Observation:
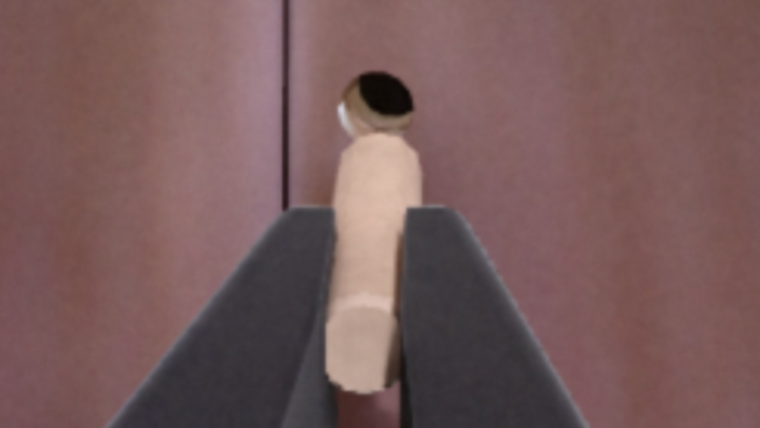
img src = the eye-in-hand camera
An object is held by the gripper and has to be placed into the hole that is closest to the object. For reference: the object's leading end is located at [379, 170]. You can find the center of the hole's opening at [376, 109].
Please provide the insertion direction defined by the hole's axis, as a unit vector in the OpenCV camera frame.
[0.02, -0.07, 1.00]
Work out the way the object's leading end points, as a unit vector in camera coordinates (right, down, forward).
[-0.05, -0.18, 0.98]
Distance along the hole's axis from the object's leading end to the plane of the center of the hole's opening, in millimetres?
Hard to tell when looking along the axis: roughly 1 to 16 mm. A look from the side would settle it.
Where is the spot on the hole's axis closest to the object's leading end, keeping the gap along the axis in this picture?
[359, 135]
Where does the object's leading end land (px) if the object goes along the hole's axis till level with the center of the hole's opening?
[394, 141]
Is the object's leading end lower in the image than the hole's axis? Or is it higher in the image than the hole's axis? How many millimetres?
2.4 mm lower
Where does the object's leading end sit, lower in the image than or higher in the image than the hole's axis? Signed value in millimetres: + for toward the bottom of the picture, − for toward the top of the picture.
2.4
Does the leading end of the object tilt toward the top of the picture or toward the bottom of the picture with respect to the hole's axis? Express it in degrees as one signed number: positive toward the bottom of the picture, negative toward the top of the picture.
-6
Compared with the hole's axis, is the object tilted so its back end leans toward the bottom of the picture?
yes
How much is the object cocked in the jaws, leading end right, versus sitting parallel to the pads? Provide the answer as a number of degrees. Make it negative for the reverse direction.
0
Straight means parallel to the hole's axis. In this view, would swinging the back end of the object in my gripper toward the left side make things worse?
No
